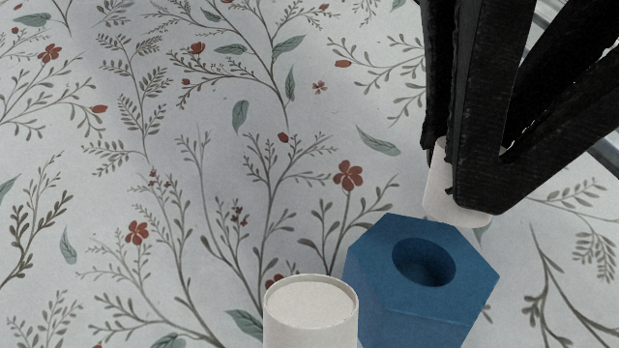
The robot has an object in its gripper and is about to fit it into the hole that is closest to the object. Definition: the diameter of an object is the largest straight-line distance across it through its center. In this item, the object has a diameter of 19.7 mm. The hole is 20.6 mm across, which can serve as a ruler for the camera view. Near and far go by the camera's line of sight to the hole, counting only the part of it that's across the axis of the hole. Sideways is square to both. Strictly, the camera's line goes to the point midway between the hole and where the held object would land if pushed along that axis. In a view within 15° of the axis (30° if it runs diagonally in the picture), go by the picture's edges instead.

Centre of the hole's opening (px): [423, 260]
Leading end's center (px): [455, 210]
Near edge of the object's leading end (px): [449, 225]
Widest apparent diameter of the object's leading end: 71 px
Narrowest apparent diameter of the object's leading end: 30 px
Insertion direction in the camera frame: [-0.09, 0.81, 0.58]
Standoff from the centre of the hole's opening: 19.7 mm
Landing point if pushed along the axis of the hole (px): [437, 255]
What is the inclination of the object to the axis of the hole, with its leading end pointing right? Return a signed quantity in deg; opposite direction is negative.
6
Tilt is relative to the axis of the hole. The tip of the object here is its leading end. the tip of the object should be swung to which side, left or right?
left
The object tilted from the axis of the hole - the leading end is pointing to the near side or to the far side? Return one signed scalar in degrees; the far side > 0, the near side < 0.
-9
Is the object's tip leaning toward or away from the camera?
It's leaning toward the camera.
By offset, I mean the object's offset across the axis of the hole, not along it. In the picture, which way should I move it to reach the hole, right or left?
left
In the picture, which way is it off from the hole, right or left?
right
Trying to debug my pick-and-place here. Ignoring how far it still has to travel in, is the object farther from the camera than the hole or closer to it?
Farther
